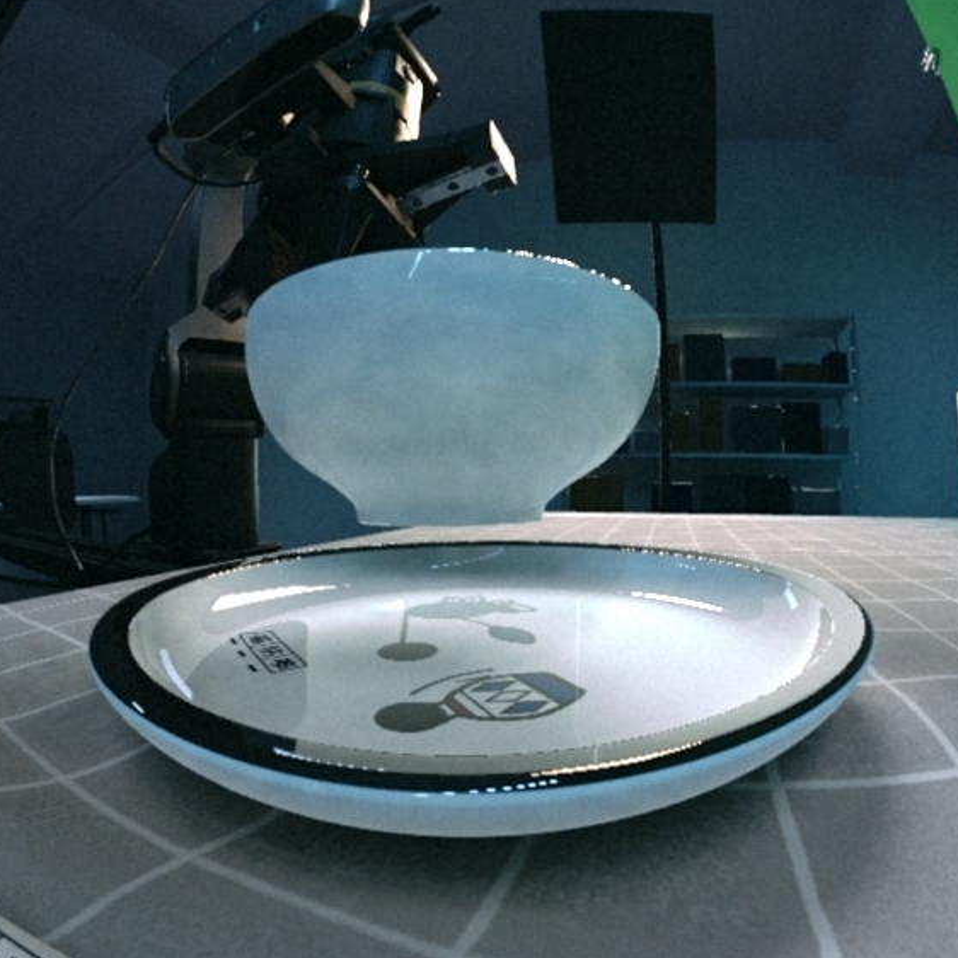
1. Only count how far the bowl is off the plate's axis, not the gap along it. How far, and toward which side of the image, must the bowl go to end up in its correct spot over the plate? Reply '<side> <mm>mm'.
right 6.7mm
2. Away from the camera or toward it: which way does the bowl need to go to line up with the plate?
toward
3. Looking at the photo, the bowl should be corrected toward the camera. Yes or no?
Yes
